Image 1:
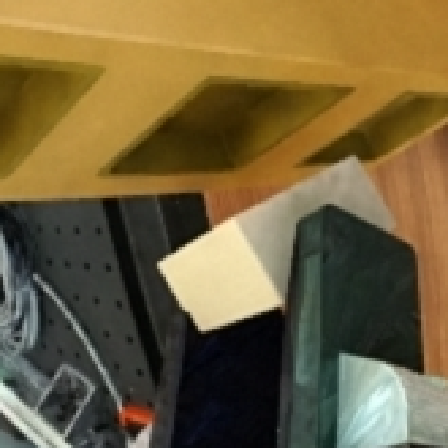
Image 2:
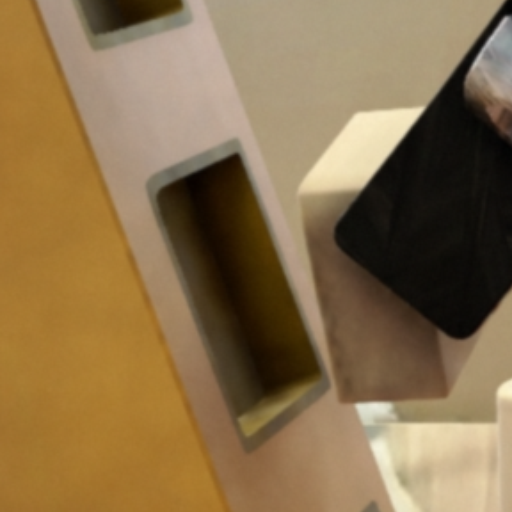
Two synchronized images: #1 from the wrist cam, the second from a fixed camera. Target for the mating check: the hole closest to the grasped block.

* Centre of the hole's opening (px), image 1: (225, 134)
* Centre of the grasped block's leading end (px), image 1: (252, 211)
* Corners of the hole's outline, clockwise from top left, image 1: (102, 174), (210, 82), (346, 92), (235, 169)
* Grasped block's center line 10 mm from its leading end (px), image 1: (280, 261)
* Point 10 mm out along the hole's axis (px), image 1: (243, 185)
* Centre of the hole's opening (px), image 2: (242, 289)
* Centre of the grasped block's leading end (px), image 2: (345, 255)
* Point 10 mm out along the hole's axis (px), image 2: (310, 265)
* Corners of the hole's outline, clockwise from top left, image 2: (151, 191), (238, 151), (324, 378), (245, 439)
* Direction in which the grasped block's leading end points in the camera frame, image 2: [-0.96, 0.08, 0.26]
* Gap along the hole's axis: 1.50 cm
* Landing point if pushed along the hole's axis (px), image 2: (242, 291)
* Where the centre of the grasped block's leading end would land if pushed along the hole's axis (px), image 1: (225, 135)
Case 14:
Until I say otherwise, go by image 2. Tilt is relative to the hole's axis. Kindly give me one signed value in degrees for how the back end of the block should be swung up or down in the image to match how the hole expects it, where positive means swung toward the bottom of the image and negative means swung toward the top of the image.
-13°
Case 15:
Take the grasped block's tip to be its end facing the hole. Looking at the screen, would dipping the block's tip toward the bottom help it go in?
Yes
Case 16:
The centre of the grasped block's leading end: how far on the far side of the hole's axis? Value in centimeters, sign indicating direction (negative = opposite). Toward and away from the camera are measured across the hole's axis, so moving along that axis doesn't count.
-0.02
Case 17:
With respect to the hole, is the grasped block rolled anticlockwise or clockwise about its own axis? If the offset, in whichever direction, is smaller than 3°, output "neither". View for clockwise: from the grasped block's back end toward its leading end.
Anticlockwise
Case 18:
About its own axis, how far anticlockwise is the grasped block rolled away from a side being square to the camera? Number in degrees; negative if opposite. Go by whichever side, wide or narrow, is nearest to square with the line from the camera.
20
